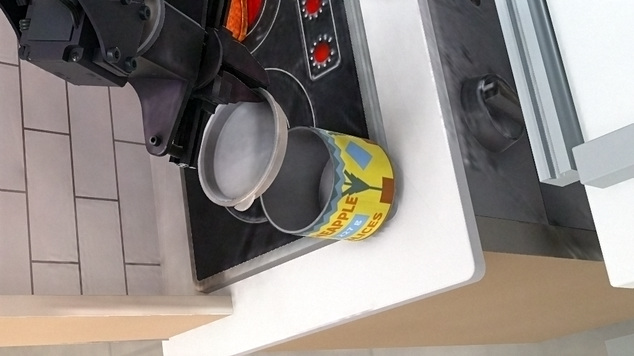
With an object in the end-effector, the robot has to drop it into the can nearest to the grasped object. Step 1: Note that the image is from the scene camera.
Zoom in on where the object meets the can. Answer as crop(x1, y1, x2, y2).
crop(180, 20, 430, 270)
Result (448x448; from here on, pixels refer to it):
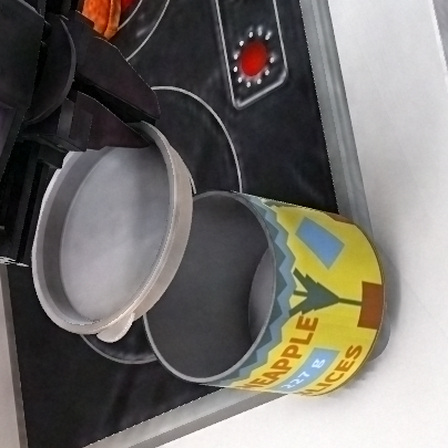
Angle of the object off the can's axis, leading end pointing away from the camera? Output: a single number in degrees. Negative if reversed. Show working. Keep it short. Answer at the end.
If it were straight, the object would be seen about 50° from end-on
It's seen about 53° from end-on
Its rear end leans 53 - 50 = 3° away from the camera, so its leading end points toward the camera
So: -3
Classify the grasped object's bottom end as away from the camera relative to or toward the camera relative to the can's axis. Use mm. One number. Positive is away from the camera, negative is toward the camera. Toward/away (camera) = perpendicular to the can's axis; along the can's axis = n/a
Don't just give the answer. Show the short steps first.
Leading end at x=125, y=232, can at x=205, y=286
Gap along the axis ≈ 48.5 mm
Pushed straight in, it lands at x=242, y=254
Its miss has a component of 30.9 px toward the camera
Scale that way ≈ 2.18 px/mm
Offset = 30.9 / 2.18 = 14.2 mm
So: -14.2
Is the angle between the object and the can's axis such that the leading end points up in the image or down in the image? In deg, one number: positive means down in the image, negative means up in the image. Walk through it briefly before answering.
Leading end at x=125, y=232
10 mm back along its center line: x=99, y=223
If it were straight, that would be at x=99, y=227
The difference has a component of 3.8 px up in the image
At about 3.45 px/mm, that's 3.8 / 3.45 = 1.1 mm
Its rear end leans asin(1.1 / 10) = 6° that way, so its leading end points down in the image
So: 6
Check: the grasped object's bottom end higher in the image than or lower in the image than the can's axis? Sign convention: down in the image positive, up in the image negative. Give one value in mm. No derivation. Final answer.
-11.9
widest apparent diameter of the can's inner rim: 183 px
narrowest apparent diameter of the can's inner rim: 125 px
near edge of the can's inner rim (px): x=270, y=298
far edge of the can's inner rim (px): x=146, y=274
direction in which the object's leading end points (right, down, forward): [0.71, 0.23, 0.66]
